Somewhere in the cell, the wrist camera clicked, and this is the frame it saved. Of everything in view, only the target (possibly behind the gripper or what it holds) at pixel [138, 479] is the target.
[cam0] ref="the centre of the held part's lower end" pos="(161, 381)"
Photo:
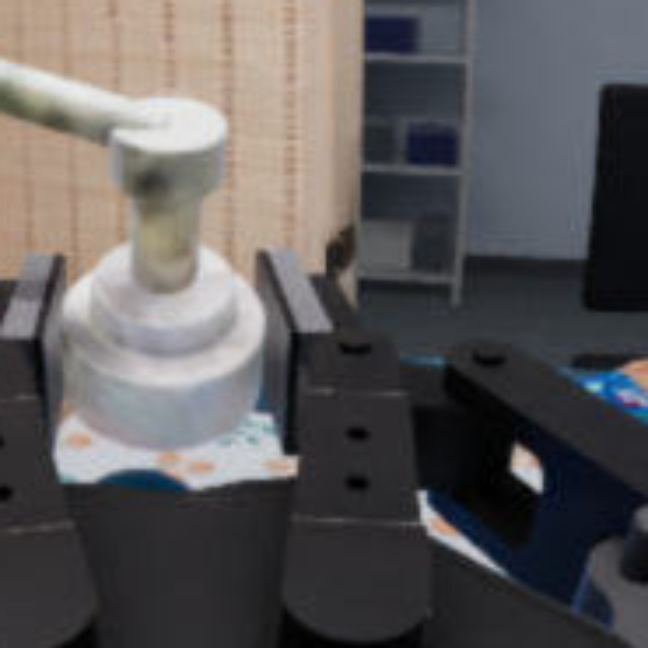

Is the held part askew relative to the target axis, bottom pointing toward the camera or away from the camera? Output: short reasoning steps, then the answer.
If it were straight, the held part would be seen about 66° from end-on
It's seen about 46° from end-on
Its top leans 66 - 46 = 20° toward the camera, so its bottom points away from the camera
So: Away

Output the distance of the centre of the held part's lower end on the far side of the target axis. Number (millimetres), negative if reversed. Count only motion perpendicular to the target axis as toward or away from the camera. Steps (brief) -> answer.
Bottom at (161, 381), target at (138, 479)
Gap along the axis ≈ 19.4 mm
Pushed straight on, it lands at (161, 472)
Its miss has a component of 6.5 px away from the camera
Scale that way ≈ 2.58 px/mm
Offset = 6.5 / 2.58 = 2.5 mm
So: 2.5

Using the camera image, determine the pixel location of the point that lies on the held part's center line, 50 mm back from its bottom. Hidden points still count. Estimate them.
(168, 139)

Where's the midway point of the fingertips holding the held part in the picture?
(162, 313)

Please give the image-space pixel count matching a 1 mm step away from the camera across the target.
2.6
